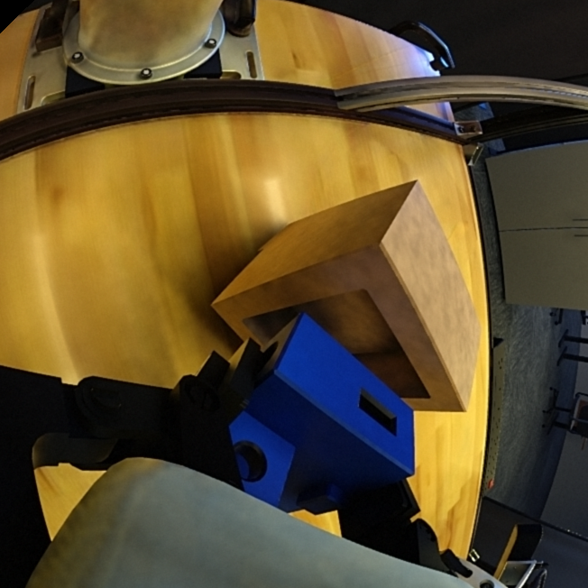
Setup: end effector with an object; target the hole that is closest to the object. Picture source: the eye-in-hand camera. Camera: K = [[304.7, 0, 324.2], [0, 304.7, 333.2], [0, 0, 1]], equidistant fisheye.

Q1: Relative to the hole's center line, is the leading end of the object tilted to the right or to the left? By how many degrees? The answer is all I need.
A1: Left, 8°
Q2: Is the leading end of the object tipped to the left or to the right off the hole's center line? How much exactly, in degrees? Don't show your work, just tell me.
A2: Left, 8°
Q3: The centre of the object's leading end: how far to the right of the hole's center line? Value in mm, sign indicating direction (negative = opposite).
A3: -0.5
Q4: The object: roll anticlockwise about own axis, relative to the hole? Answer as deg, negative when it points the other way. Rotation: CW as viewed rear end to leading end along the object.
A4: 16
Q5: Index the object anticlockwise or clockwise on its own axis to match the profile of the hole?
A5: Clockwise
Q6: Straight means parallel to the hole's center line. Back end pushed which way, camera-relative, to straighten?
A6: Away from the camera.
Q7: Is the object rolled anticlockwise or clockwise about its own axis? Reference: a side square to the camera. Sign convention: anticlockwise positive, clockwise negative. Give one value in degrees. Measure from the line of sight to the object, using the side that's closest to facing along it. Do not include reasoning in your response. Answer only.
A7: -28
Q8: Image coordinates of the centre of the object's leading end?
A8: [299, 407]
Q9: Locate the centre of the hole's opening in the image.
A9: [329, 357]
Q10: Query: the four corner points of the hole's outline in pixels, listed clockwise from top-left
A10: [239, 319], [365, 287], [431, 398], [309, 394]
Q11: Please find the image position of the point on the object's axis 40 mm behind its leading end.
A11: [273, 486]
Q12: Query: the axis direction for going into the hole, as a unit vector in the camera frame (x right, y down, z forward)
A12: [0.43, -0.71, 0.55]
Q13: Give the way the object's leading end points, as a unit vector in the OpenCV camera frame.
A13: [0.18, -0.54, 0.82]
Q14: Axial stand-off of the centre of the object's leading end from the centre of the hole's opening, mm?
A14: 29.7 mm
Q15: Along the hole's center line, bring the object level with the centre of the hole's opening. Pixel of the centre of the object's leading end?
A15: [327, 357]
